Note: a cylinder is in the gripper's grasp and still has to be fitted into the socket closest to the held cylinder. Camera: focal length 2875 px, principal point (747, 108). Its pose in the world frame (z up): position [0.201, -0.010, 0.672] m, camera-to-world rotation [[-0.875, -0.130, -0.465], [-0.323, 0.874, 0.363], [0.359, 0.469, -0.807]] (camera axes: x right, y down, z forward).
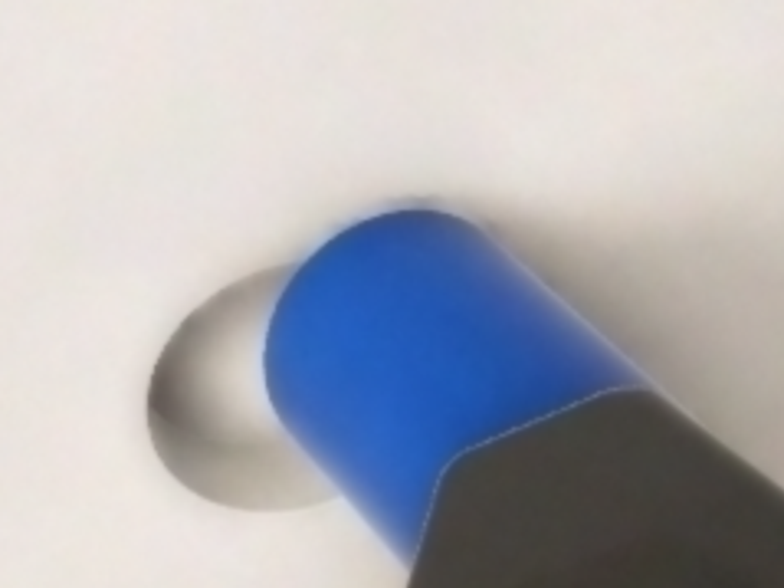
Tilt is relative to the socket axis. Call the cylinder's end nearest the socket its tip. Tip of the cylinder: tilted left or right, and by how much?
Left by 10°
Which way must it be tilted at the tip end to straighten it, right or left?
right
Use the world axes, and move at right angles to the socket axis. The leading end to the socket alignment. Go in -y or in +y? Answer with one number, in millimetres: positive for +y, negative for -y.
6
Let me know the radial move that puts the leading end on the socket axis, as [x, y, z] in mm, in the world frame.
[3.6, 5.7, 0.0]
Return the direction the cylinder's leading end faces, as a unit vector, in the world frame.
[0.10, 0.16, -0.98]
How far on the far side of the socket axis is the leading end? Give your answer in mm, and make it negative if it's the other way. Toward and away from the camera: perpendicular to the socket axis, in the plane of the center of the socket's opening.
-2
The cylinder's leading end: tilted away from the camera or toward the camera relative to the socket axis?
Away
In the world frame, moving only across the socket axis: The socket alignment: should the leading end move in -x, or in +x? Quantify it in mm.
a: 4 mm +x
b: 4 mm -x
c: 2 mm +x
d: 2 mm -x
a
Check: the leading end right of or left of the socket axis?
Right
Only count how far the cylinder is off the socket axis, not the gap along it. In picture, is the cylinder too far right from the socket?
Yes
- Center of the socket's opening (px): (296, 391)
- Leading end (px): (392, 336)
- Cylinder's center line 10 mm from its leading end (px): (464, 409)
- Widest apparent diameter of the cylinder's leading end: 281 px
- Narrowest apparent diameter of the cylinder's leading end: 231 px
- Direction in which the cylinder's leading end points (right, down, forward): [-0.49, -0.33, 0.81]
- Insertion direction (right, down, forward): [-0.36, -0.47, 0.81]
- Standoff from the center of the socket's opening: 2 mm
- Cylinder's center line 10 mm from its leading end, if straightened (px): (440, 434)
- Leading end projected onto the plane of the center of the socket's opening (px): (381, 313)
